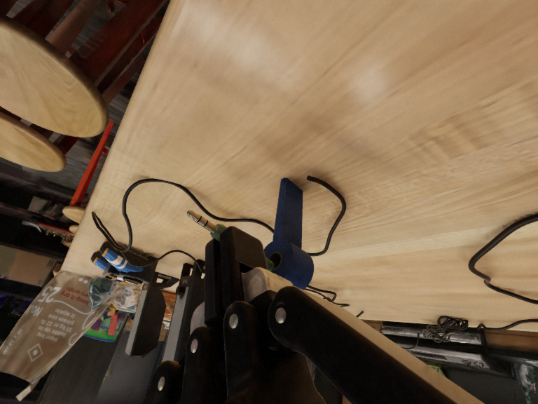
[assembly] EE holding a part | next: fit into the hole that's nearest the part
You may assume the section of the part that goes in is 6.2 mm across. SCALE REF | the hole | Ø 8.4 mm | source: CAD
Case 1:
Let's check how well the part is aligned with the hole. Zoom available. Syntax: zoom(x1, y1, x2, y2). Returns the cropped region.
zoom(240, 220, 340, 320)
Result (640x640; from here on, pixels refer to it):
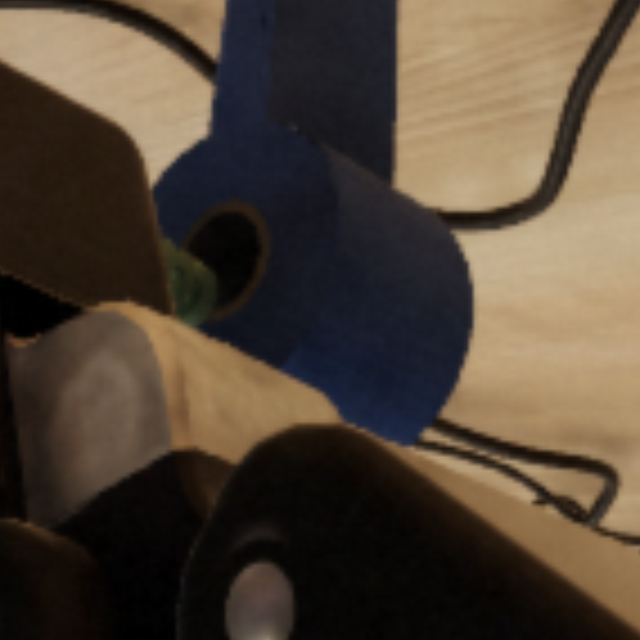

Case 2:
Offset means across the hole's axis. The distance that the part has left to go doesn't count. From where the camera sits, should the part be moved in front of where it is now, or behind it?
behind

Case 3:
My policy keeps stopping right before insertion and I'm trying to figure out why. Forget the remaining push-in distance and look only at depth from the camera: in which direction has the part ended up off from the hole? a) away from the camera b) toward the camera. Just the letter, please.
b

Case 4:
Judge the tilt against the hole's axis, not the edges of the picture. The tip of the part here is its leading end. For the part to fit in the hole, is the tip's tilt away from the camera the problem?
No

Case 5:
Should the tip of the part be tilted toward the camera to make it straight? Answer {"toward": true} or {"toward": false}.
{"toward": false}

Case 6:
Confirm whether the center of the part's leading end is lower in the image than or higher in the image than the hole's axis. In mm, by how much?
Lower, 3.9 mm

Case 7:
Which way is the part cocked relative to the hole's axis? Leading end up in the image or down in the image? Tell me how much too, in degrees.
Down, 6°

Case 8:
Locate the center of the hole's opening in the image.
(220, 260)

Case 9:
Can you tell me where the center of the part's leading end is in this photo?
(192, 301)

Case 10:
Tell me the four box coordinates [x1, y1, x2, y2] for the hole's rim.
[181, 211, 260, 310]

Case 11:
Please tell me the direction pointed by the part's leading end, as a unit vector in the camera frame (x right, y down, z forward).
[0.69, 0.57, 0.45]

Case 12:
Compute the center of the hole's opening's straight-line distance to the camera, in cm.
14.1 cm

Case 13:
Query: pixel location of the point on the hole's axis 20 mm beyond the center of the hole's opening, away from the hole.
(45, 170)

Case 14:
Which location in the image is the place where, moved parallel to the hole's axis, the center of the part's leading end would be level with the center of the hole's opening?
(212, 311)
